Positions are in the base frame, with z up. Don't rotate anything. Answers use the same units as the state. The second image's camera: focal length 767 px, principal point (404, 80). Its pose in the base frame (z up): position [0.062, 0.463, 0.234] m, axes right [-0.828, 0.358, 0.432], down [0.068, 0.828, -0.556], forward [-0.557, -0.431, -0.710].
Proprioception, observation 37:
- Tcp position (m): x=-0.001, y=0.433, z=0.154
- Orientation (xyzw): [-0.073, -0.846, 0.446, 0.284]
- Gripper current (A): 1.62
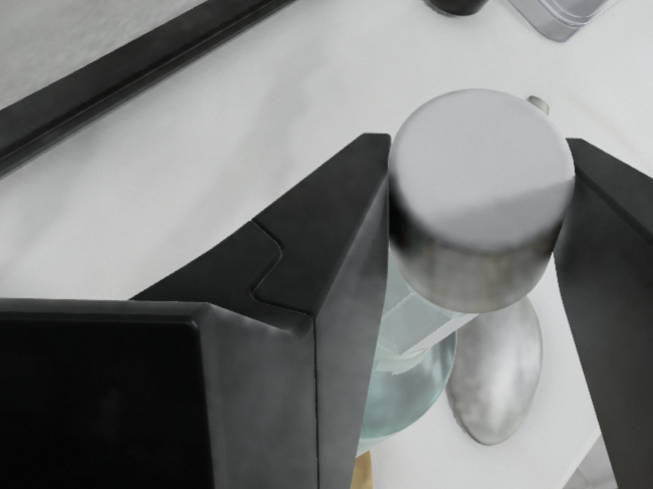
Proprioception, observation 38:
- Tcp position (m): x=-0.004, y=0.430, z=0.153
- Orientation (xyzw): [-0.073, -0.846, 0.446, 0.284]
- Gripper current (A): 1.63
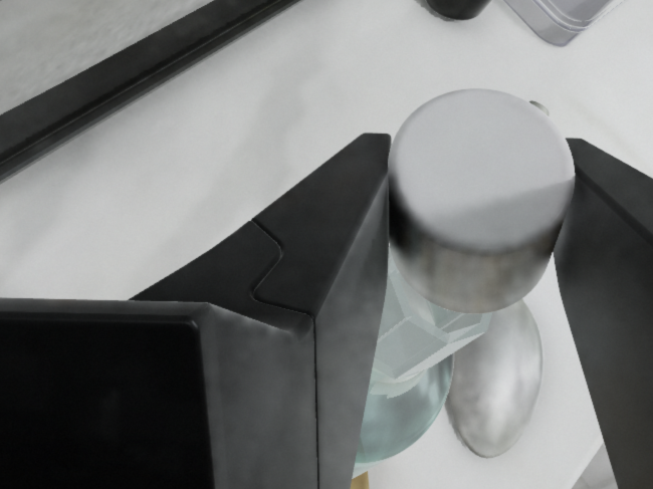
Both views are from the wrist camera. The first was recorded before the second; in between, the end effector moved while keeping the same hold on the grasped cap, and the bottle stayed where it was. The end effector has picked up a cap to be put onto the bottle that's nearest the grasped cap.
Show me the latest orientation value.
[-0.073, -0.846, 0.446, 0.284]
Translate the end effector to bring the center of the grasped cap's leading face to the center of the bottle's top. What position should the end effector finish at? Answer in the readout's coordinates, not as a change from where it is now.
x=-0.002, y=0.434, z=0.146
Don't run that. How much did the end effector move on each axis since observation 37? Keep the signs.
x=-0.003, y=-0.003, z=-0.001
